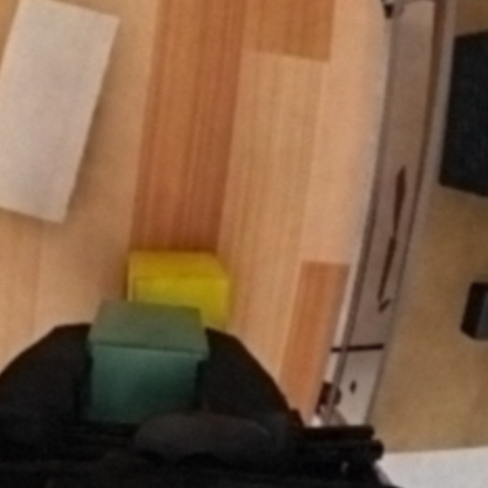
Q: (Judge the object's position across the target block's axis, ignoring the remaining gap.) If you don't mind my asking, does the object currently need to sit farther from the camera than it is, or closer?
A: closer

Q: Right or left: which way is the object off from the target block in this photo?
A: It's off to the left.

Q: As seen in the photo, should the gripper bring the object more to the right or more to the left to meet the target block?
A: It should bring it more to the right.

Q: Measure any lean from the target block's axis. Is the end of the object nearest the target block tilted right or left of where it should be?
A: right

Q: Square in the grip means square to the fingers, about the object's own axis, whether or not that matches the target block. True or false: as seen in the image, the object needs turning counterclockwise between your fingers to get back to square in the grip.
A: True

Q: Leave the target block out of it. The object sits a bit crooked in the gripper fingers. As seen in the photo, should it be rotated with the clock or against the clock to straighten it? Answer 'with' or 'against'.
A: against

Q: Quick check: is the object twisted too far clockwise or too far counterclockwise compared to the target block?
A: clockwise

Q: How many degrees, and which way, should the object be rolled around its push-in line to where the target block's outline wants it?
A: 4° counterclockwise.

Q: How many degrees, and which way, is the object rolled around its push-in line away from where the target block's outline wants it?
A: 4° clockwise.
